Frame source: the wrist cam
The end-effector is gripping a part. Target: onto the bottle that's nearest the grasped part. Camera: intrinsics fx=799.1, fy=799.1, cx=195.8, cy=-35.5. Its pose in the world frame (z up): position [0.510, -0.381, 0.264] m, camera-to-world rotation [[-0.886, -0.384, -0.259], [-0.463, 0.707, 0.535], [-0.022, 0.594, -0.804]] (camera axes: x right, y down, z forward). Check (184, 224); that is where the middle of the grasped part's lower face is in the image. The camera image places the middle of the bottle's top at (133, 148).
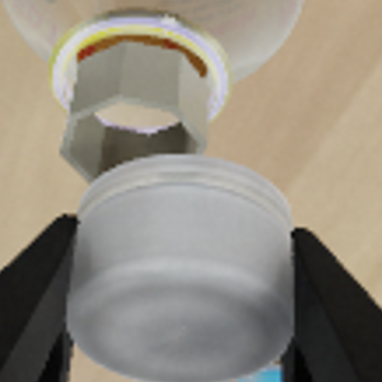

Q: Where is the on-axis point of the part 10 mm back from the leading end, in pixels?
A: (181, 290)

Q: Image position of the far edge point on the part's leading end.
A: (177, 283)

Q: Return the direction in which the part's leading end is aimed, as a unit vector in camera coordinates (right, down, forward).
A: [0.03, -0.60, 0.80]

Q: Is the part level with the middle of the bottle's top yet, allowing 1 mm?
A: no

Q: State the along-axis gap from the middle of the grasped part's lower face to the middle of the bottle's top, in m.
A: 0.0168

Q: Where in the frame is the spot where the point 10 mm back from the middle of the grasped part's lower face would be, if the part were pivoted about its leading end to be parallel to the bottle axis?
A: (182, 290)

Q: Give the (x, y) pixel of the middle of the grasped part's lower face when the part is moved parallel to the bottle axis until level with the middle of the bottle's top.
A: (188, 131)

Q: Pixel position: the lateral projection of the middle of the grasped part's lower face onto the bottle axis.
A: (122, 240)

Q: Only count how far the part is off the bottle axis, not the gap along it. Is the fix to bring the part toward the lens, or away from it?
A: Away from the lens, 4.8 mm.

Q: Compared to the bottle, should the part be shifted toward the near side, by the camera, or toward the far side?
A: Toward the far side, 4.8 mm.

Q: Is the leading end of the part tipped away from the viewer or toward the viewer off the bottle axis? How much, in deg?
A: 0.8 degrees toward

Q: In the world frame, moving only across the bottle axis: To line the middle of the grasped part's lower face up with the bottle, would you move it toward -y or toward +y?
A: +y

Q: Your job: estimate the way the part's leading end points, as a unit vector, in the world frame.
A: [0.00, -0.02, -1.00]

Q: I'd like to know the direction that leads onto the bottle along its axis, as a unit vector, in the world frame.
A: [0.00, 0.00, -1.00]

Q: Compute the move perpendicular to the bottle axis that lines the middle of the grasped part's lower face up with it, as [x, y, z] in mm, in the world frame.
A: [5.9, 7.7, 0.0]
